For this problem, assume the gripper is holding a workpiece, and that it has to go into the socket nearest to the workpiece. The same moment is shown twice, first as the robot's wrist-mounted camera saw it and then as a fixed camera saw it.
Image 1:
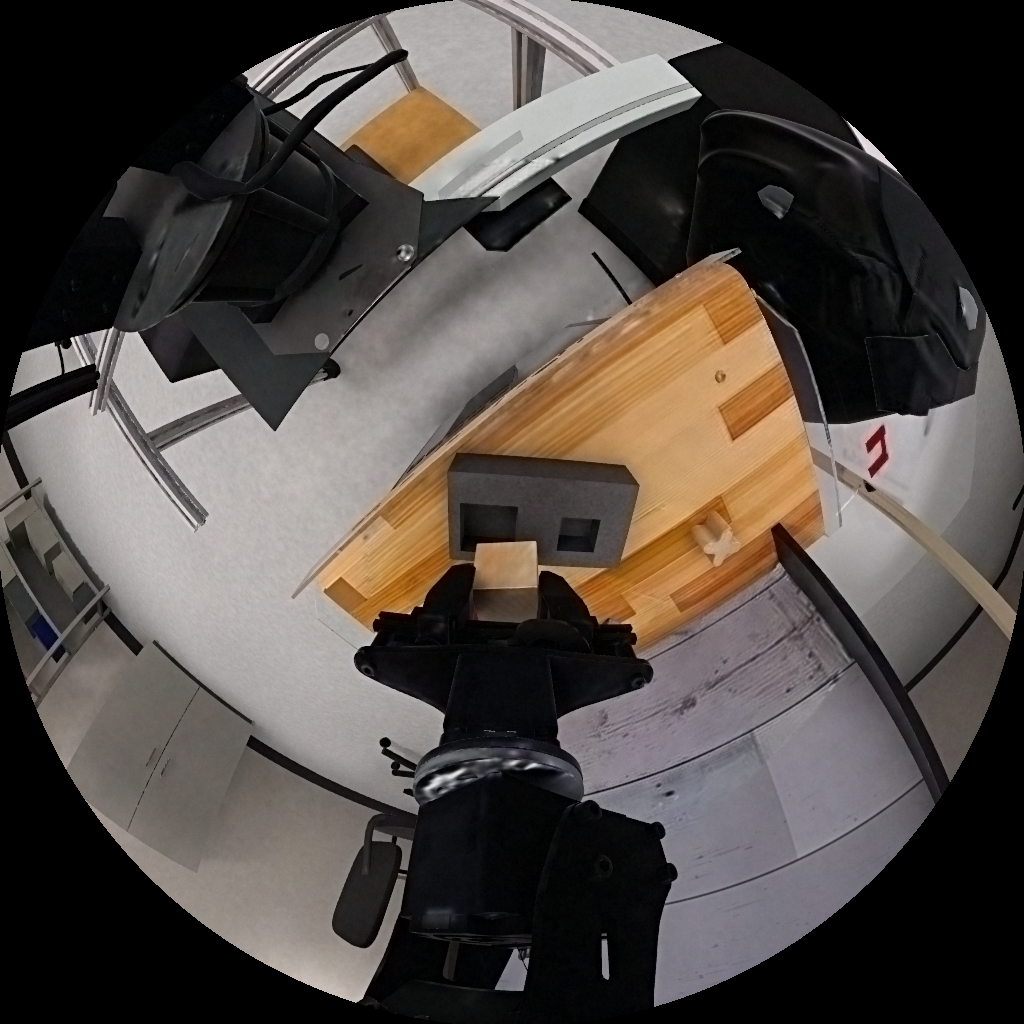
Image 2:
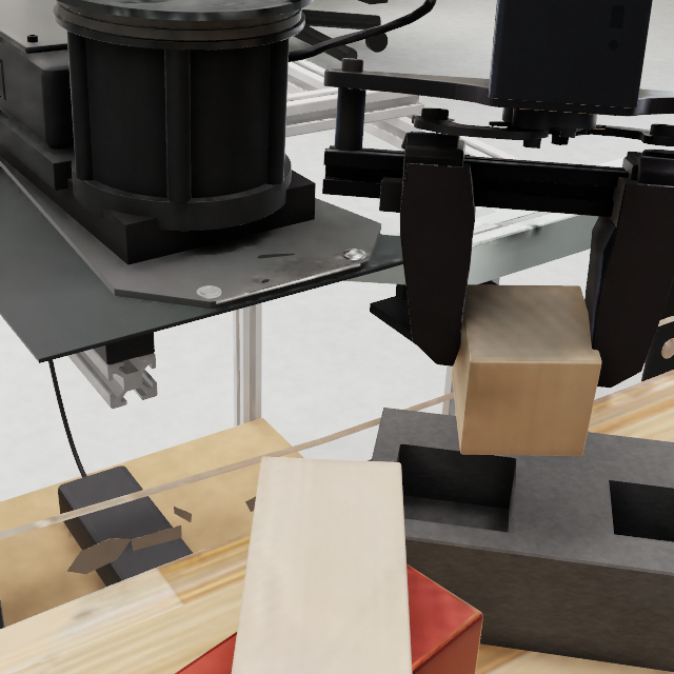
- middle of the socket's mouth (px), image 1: (488, 529)
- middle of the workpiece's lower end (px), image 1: (509, 562)
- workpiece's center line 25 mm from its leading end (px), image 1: (507, 600)
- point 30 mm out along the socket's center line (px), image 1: (483, 560)
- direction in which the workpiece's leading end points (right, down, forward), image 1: [0.03, -0.62, 0.79]
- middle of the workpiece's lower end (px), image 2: (514, 414)
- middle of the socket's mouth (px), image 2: (453, 485)
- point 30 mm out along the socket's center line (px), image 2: (464, 390)
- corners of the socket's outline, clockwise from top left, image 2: (400, 443), (516, 458), (514, 533), (385, 516)
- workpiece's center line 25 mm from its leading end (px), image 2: (525, 336)
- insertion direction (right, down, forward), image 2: [-0.04, 0.87, 0.49]
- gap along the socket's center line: 26.3 mm
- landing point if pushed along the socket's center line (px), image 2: (502, 498)
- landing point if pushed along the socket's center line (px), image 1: (510, 535)

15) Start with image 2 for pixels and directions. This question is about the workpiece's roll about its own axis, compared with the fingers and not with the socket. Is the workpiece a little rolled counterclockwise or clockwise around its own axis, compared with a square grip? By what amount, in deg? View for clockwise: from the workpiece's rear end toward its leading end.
counterclockwise, 8°

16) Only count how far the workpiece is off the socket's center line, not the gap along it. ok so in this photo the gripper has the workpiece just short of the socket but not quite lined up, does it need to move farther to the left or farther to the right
farther to the left

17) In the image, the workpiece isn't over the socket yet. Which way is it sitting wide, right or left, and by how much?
Right, 13.0 mm

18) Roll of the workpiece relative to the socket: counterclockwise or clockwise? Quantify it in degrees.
counterclockwise, 9°

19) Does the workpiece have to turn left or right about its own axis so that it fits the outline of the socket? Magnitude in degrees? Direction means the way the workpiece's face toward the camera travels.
left, 9°

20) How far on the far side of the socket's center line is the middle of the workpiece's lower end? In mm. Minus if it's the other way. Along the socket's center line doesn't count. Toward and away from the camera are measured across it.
-2.3

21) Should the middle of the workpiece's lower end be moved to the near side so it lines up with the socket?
no

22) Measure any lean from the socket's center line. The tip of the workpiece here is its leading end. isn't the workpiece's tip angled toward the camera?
no

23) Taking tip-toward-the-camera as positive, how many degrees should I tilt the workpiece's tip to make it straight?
10 degrees
